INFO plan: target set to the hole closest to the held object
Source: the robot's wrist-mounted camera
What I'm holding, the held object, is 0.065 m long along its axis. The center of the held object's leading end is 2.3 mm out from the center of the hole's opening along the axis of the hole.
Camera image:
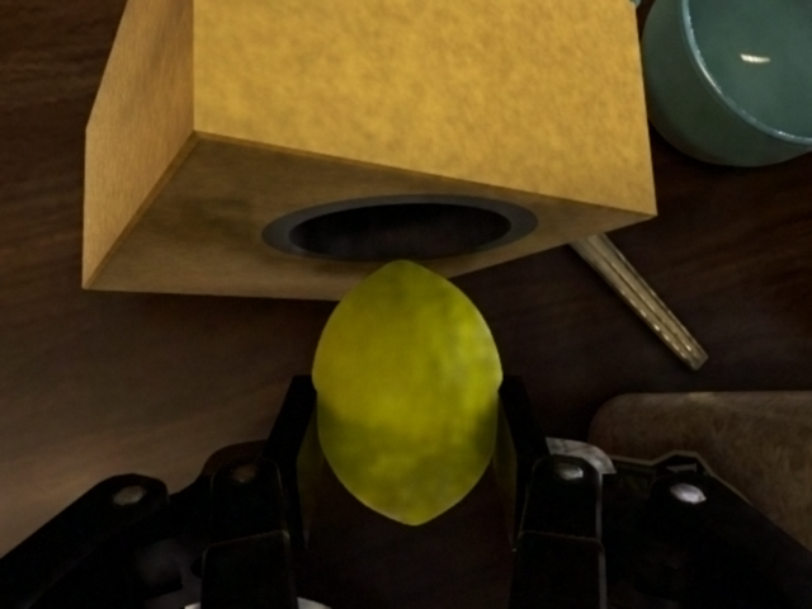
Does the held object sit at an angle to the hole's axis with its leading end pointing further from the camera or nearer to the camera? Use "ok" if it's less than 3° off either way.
nearer
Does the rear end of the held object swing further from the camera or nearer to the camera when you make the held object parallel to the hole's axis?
nearer
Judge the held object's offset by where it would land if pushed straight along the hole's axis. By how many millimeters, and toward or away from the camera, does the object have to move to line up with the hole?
15.0 mm toward the camera.
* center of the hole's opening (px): (399, 235)
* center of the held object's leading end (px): (400, 259)
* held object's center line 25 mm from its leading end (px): (405, 361)
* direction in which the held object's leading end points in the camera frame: [-0.05, -1.00, 0.00]
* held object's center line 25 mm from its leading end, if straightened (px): (405, 361)
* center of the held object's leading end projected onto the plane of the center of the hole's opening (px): (400, 250)
